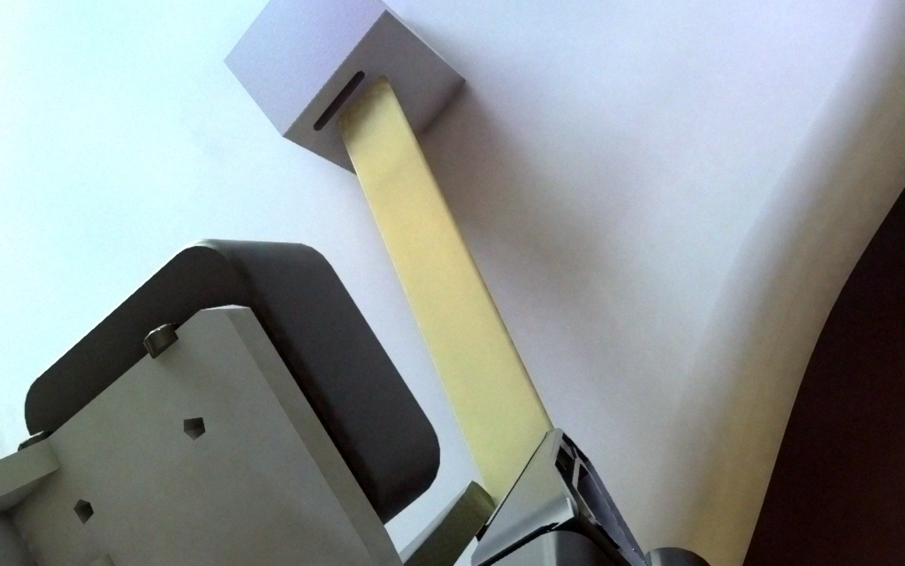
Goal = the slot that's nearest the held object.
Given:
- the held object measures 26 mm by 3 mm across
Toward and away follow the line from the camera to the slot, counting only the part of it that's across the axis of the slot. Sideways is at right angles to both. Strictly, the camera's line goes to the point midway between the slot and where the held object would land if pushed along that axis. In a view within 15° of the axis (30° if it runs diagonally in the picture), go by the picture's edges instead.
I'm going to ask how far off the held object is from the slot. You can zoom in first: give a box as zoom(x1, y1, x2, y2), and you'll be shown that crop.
zoom(260, 30, 520, 290)
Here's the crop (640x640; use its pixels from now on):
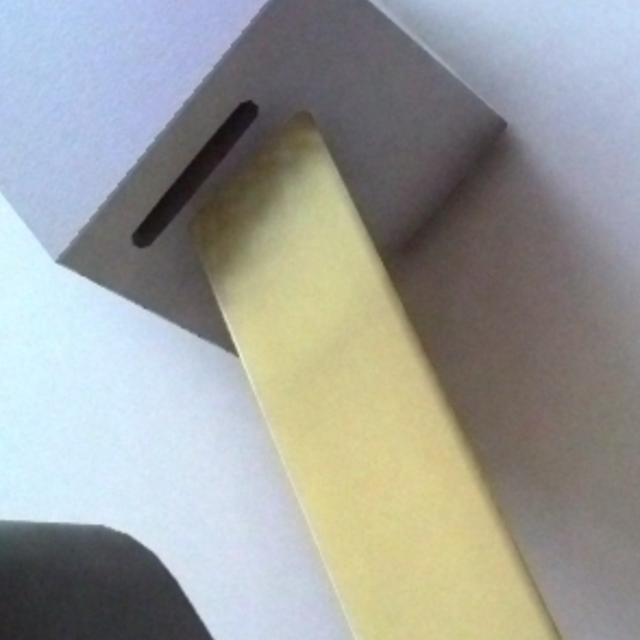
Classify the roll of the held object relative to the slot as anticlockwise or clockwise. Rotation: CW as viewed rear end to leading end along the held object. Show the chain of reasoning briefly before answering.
Across its leading end, its midline runs from (190, 229) to (307, 111)
Matched to the slot, that would run from (185, 226) to (312, 114)
So it's rolled about 5° anticlockwise
Answer: Anticlockwise
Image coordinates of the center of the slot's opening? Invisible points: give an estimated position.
(194, 175)
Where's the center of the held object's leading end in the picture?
(247, 171)
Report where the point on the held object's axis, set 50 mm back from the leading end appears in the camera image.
(358, 420)
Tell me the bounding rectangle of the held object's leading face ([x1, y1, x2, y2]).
[188, 112, 309, 228]
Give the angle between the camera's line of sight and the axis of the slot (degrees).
46°
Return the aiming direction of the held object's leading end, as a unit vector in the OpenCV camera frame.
[-0.36, -0.79, 0.50]
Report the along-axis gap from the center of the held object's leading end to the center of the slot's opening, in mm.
4.9 mm
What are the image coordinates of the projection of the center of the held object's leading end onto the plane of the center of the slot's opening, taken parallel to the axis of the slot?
(231, 153)
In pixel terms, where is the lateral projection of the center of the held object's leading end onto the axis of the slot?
(210, 194)
